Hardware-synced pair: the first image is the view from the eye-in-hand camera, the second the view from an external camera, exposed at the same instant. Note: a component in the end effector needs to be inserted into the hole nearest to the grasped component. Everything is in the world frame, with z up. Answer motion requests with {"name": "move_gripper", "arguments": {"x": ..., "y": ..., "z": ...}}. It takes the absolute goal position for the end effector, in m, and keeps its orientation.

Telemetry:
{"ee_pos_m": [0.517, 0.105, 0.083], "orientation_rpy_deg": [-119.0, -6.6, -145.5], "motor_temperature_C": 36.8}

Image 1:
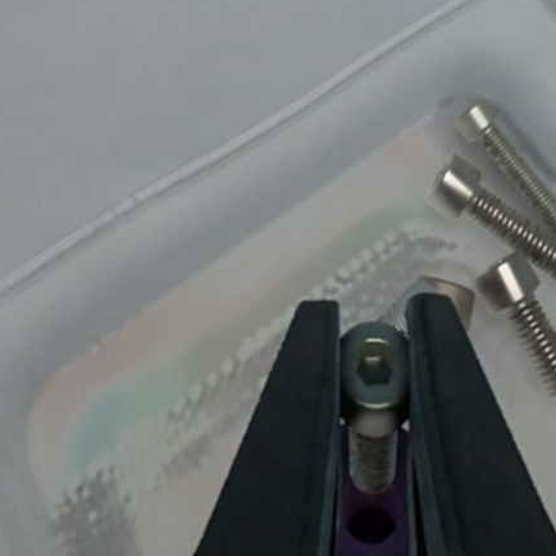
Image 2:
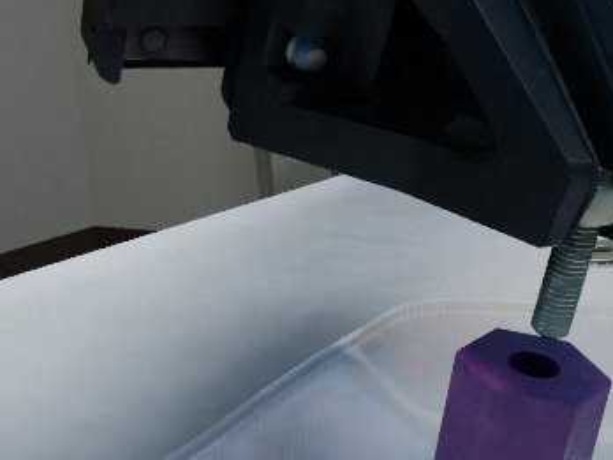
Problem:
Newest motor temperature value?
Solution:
36.8 C
